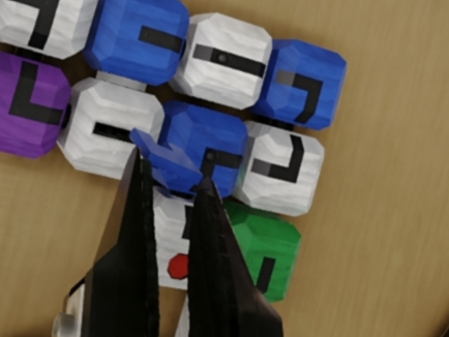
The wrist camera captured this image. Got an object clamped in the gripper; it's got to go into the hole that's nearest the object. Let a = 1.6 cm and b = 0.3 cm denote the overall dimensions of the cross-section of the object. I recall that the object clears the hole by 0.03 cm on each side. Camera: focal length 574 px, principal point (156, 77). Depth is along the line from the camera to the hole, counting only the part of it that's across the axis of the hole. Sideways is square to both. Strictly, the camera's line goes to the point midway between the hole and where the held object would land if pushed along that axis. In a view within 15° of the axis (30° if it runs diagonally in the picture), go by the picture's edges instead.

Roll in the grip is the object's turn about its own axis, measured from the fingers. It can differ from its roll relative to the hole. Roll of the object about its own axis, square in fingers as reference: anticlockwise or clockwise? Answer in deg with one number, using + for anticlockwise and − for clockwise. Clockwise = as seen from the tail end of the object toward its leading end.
-8
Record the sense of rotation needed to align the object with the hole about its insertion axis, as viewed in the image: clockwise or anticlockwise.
anticlockwise
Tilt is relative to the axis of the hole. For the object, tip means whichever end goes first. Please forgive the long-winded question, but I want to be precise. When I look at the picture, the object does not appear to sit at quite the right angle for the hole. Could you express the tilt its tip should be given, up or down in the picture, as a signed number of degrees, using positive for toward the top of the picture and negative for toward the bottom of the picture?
-11°
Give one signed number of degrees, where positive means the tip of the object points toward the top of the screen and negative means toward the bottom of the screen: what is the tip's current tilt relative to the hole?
11
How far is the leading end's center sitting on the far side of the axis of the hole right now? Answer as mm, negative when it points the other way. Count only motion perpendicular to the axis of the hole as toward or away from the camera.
4
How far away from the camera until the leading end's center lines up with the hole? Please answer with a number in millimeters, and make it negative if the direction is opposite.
-4
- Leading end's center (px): (152, 138)
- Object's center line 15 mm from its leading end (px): (167, 158)
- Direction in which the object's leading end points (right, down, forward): [-0.26, -0.25, 0.93]
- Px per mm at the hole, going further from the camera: 3.1
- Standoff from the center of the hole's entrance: 16 mm
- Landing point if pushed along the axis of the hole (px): (136, 130)
